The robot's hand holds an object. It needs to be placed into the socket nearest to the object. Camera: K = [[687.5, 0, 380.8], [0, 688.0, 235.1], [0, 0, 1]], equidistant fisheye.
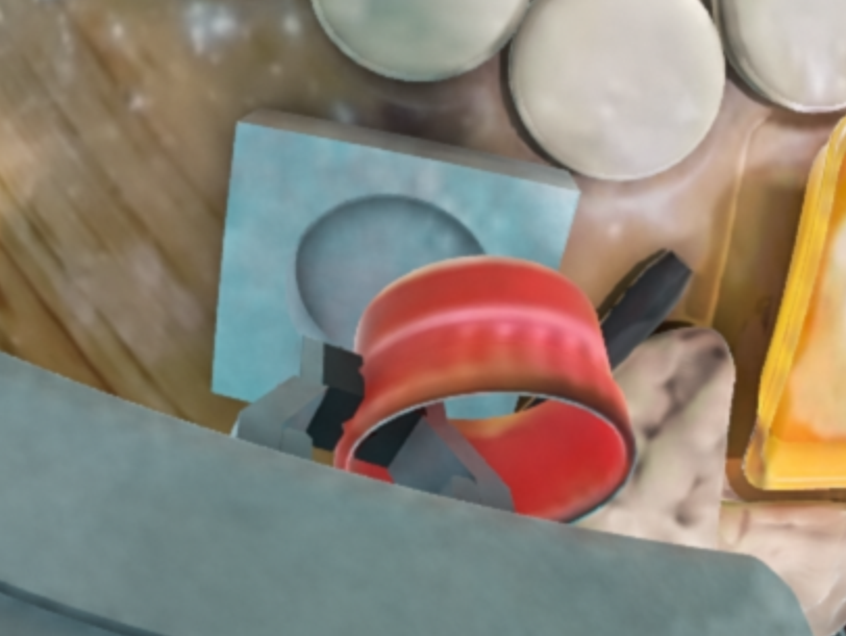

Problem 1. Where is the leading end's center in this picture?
(477, 349)

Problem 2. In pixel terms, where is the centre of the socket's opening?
(388, 296)

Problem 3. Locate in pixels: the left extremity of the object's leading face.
(354, 343)

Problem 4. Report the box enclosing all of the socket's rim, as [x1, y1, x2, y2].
[284, 193, 495, 386]

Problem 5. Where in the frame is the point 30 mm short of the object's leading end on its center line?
(484, 442)

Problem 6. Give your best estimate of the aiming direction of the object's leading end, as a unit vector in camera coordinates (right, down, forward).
[0.04, -0.62, 0.78]

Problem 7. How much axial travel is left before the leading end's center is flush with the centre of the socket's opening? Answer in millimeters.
41.9 mm

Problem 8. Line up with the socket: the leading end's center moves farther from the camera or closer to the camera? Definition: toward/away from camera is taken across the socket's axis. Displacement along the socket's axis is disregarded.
Farther

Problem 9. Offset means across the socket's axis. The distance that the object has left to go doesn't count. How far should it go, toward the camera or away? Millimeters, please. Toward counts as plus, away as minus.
-7.2 mm

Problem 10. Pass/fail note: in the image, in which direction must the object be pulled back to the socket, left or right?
Left

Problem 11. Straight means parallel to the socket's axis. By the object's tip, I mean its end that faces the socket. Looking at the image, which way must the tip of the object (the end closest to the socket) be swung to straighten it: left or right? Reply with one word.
right

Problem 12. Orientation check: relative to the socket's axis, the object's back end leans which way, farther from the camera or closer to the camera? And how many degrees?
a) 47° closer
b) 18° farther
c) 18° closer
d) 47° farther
b

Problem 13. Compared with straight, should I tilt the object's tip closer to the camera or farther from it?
Farther from the camera.
